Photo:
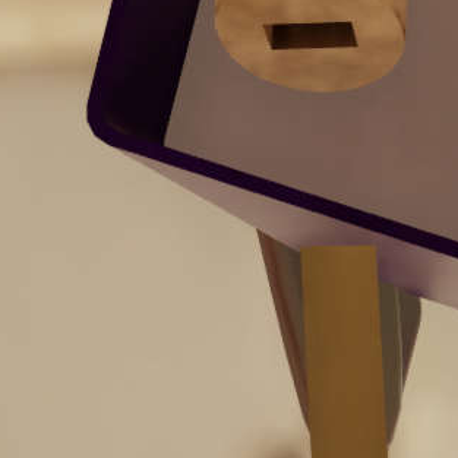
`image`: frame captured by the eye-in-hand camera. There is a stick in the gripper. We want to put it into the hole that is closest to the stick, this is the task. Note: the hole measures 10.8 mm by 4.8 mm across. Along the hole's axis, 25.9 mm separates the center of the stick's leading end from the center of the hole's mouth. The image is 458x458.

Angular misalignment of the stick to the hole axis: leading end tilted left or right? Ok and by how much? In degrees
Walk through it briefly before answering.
Leading end at (338, 251)
20 mm back along its center line: (347, 413)
If it were straight, that would be at (331, 412)
The difference has a component of 15.5 px right
At about 8.43 px/mm, that's 15.5 / 8.43 = 1.8 mm
Its back end leans asin(1.8 / 20) = 5° that way, so its leading end points left
=> 5 deg left

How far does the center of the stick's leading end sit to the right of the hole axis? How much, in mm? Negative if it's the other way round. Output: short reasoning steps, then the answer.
Leading end at (338, 251), hole at (310, 35)
Gap along the axis ≈ 25.9 mm
Pushed straight in, it lands at (346, 49)
Its miss has a component of 36.7 px right
Scale that way ≈ 8.3 px/mm
Offset = 36.7 / 8.3 = 4.4 mm
=> 4.4

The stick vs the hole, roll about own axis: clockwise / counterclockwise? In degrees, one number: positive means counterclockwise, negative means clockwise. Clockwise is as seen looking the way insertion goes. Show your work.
Across its leading end, its midline runs from (300, 252) to (375, 250)
Matched to the hole, that would run from (301, 255) to (375, 247)
So it's rolled about 10° clockwise
=> -10

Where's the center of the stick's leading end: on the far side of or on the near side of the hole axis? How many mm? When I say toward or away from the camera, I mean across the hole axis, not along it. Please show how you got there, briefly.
Leading end at (338, 251), hole at (310, 35)
Gap along the axis ≈ 25.9 mm
Pushed straight in, it lands at (346, 49)
Its miss has a component of 9.9 px to the far side
Scale that way ≈ 5.15 px/mm
Offset = 9.9 / 5.15 = 1.9 mm
=> 1.9 mm to the far side
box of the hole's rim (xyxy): [262, 21, 358, 49]
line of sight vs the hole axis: 56 deg
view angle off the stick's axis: 64 deg
